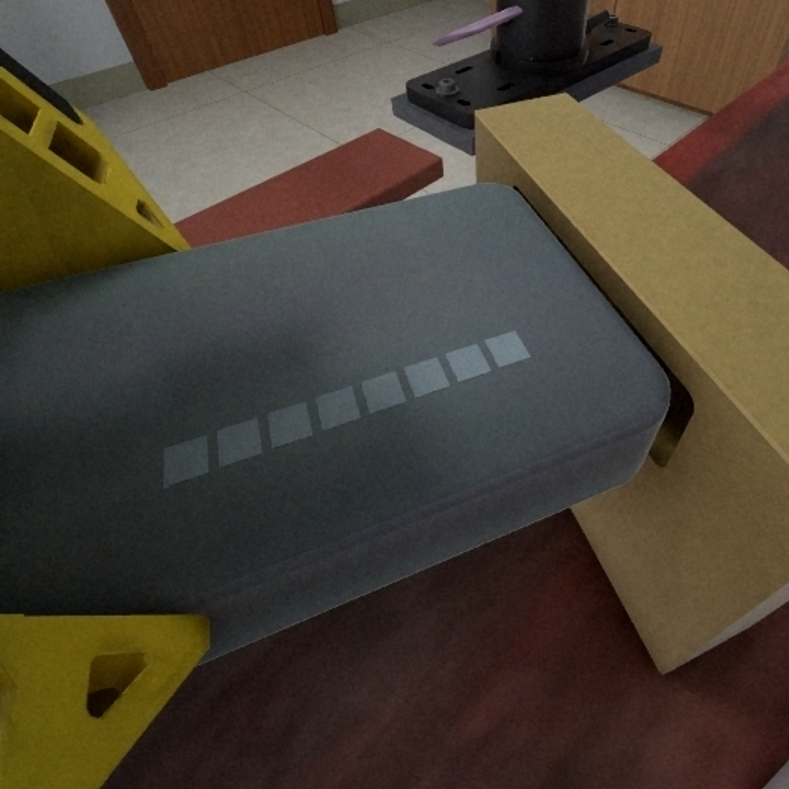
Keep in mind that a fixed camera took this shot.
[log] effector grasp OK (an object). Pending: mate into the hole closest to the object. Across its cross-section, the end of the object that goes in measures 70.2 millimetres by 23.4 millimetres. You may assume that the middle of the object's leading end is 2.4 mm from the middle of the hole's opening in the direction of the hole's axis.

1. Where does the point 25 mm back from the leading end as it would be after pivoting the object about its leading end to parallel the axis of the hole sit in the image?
(463, 337)
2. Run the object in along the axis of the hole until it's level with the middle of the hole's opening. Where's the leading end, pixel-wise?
(584, 299)
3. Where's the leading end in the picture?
(574, 302)
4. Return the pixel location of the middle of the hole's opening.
(577, 309)
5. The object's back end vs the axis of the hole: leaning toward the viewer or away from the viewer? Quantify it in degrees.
0.1° toward
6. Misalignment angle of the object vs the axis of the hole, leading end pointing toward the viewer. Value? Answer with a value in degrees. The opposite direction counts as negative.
-0.1
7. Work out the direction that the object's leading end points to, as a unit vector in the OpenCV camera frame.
[0.93, -0.28, 0.26]
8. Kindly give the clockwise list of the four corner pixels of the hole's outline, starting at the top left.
(512, 180), (698, 403), (662, 473), (509, 255)
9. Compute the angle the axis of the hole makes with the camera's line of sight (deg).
64.9
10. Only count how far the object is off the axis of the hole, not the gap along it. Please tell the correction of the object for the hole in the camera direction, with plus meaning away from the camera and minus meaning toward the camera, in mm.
+5 mm
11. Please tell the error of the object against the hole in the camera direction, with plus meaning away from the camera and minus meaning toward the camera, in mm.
-5 mm
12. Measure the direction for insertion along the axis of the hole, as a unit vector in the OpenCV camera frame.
[0.92, -0.28, 0.26]
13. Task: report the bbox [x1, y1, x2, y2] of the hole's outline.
[509, 180, 698, 473]
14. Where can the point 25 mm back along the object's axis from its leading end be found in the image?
(463, 336)
